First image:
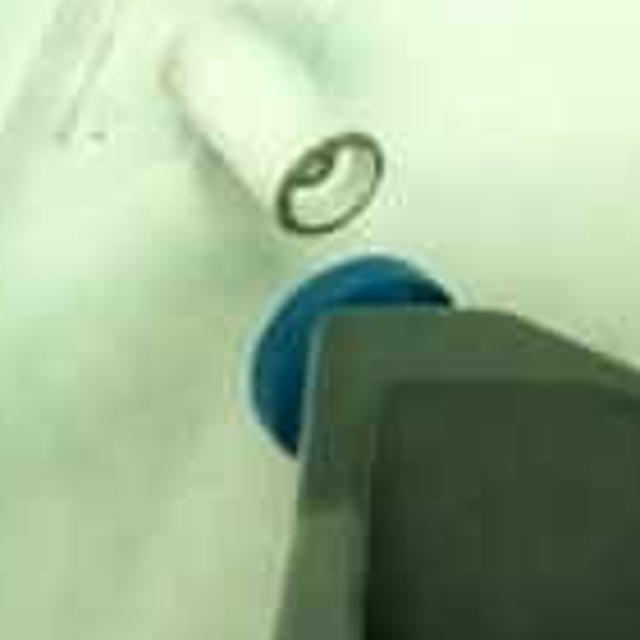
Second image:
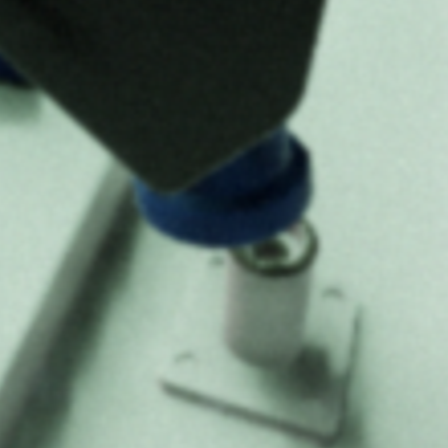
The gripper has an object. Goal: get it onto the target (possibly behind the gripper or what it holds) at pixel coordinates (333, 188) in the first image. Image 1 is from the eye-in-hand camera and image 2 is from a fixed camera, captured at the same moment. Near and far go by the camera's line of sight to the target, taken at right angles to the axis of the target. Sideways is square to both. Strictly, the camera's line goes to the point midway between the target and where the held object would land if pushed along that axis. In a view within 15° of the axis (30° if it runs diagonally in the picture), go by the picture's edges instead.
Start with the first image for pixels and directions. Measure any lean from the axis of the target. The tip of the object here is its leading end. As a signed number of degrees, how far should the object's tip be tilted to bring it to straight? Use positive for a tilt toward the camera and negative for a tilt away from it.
+13°

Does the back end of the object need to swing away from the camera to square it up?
Yes

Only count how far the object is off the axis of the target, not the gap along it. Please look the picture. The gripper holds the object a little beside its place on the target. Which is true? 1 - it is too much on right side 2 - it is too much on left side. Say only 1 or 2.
2

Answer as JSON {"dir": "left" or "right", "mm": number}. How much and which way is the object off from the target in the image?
{"dir": "left", "mm": 6.5}

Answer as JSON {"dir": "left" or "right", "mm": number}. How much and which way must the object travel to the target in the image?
{"dir": "right", "mm": 6.5}
